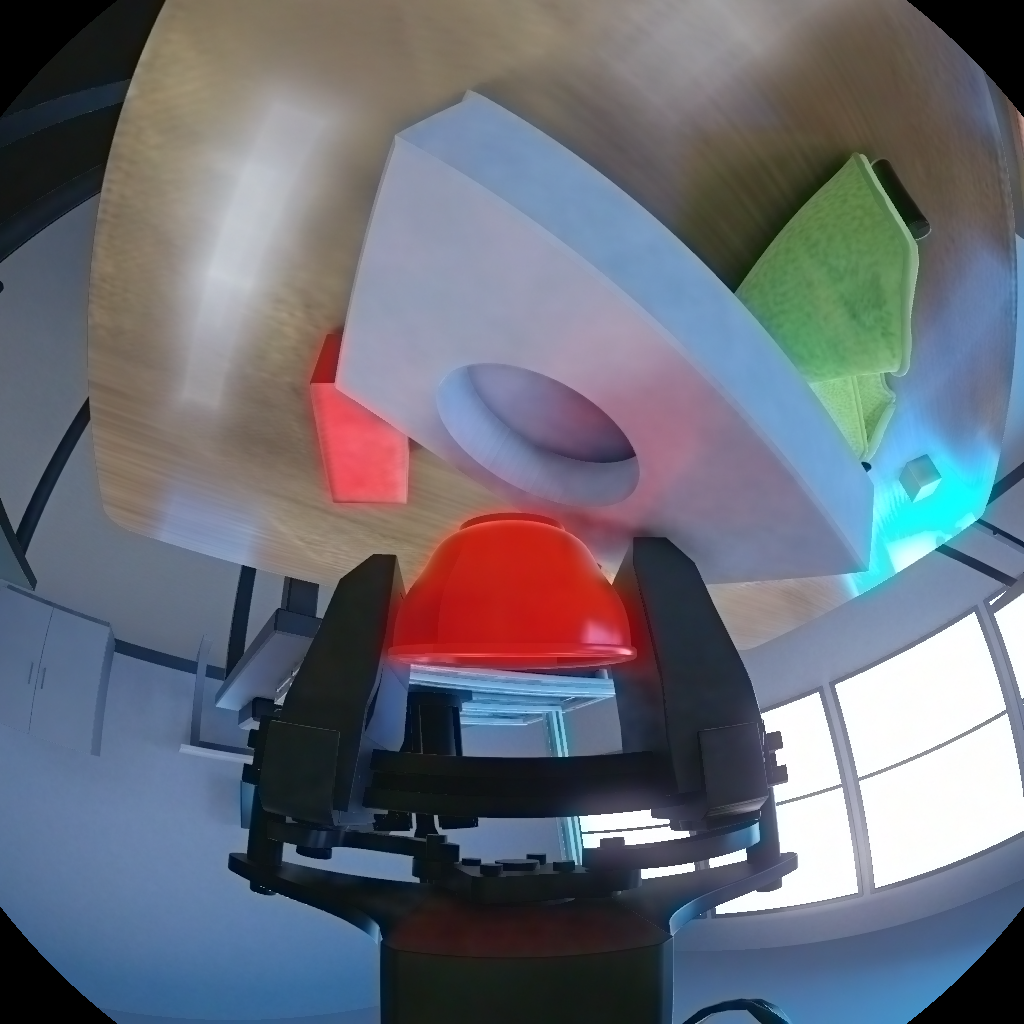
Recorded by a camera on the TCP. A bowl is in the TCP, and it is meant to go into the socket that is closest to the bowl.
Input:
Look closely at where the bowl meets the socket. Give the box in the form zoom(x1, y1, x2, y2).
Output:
zoom(400, 340, 840, 780)
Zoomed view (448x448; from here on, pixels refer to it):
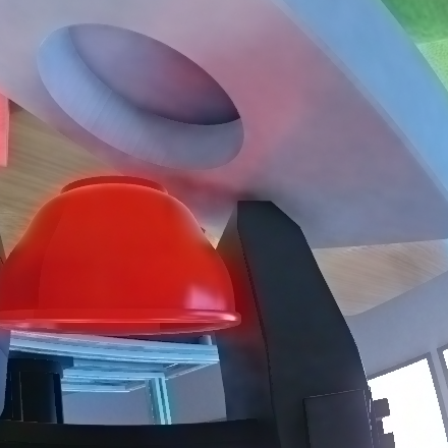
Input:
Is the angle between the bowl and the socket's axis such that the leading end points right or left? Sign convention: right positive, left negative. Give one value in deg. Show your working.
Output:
Leading end at [113, 196]
20 mm back along its center line: [114, 294]
If it were straight, that would be at [68, 284]
The difference has a component of 44.5 px right
At about 5.22 px/mm, that's 44.5 / 5.22 = 8.5 mm
Its rear end leans asin(8.5 / 20) = 25° that way, so its leading end points left
=> -25
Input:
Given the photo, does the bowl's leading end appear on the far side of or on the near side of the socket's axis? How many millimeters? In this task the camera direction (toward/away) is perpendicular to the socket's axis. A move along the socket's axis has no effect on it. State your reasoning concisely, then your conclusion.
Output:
Leading end at [113, 196], socket at [135, 107]
Gap along the axis ≈ 9.7 mm
Pushed straight in, it lands at [133, 156]
Its miss has a component of 44.6 px to the far side
Scale that way ≈ 2.32 px/mm
Offset = 44.6 / 2.32 = 19.2 mm
=> 19.2 mm to the far side
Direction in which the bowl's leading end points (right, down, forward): [0.00, -0.92, 0.38]
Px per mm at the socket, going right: 5.8
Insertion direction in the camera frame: [0.43, -0.83, 0.35]
